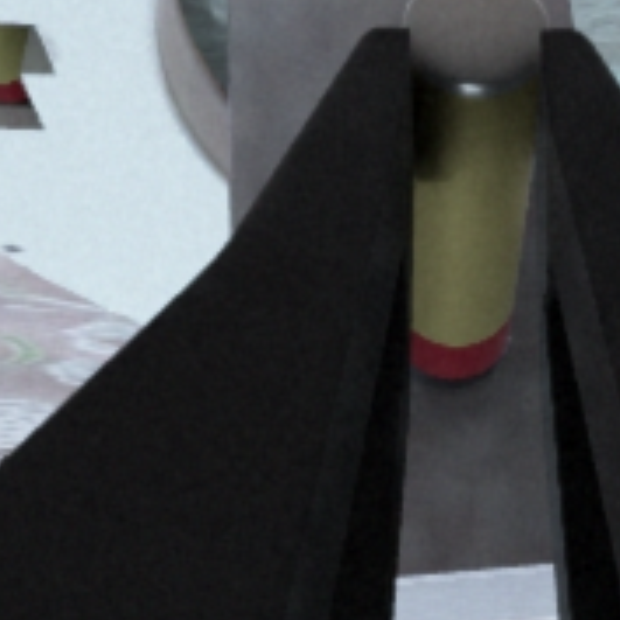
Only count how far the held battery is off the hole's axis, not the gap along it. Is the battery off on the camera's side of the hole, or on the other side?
the camera's side

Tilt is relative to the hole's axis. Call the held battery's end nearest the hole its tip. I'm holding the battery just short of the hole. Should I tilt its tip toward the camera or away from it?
Away from the camera.

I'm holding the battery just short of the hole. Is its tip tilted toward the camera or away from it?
Toward the camera.

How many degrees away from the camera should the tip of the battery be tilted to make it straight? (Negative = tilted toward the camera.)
8.7°
